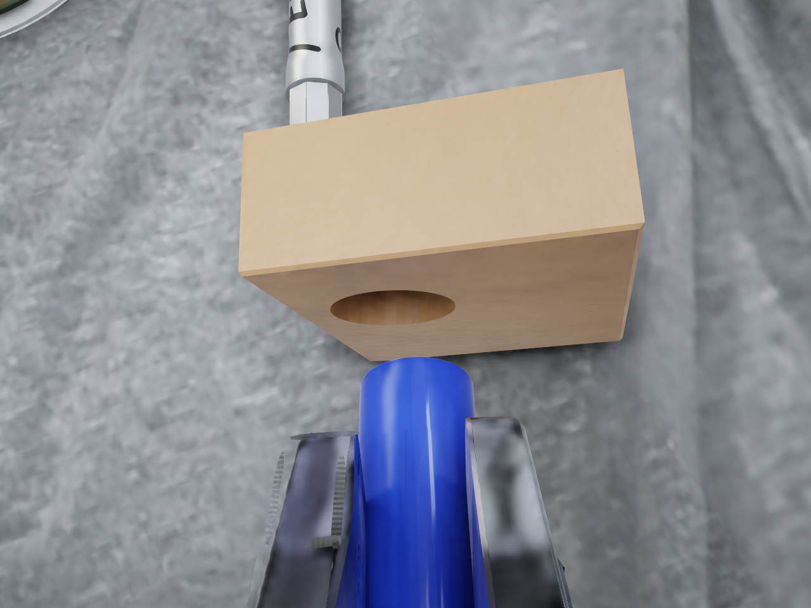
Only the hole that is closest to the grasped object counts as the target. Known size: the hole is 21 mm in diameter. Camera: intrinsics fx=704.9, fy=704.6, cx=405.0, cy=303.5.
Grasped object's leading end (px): (416, 386)
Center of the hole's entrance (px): (393, 309)
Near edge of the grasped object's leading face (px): (416, 355)
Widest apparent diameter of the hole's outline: 125 px
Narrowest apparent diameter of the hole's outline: 35 px
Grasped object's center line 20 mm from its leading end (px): (419, 516)
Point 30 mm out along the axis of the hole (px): (398, 494)
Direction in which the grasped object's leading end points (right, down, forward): [-0.01, -0.79, 0.61]
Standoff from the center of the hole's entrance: 14.6 mm
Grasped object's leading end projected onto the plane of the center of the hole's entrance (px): (412, 293)
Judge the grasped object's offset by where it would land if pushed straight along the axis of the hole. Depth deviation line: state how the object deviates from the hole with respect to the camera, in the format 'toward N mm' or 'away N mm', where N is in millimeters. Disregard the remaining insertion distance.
toward 8.4 mm
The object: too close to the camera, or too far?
Too close
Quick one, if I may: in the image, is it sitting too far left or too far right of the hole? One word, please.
right
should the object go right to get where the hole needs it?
no
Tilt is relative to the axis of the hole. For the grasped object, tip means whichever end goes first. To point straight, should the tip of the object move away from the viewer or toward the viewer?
toward
